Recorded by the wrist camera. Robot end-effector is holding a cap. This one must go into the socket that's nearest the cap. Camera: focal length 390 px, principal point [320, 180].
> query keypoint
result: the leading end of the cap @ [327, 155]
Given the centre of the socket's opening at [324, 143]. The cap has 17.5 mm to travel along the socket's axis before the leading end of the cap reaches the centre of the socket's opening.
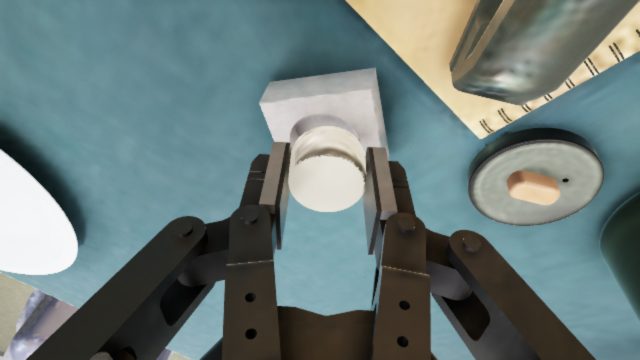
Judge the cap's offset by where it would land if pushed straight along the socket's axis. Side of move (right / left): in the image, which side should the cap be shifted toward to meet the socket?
Left
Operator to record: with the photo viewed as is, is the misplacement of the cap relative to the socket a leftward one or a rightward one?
Rightward
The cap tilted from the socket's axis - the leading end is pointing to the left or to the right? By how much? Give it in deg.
8° left
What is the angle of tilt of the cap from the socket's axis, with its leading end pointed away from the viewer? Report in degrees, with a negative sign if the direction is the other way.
5
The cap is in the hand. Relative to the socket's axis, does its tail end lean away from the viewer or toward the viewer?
toward
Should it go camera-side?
No.
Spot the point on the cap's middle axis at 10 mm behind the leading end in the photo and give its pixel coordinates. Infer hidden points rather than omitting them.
[327, 171]
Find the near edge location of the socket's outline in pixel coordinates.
[331, 115]
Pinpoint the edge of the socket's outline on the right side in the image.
[359, 152]
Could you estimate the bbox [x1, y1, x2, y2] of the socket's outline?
[289, 113, 360, 170]
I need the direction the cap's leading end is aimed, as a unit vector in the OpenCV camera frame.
[0.02, -0.65, 0.76]
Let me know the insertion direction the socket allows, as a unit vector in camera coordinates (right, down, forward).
[0.18, -0.69, 0.71]
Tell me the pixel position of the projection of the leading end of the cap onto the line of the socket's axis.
[317, 168]
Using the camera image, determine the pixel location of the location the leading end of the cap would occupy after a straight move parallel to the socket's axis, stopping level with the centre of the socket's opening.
[334, 130]
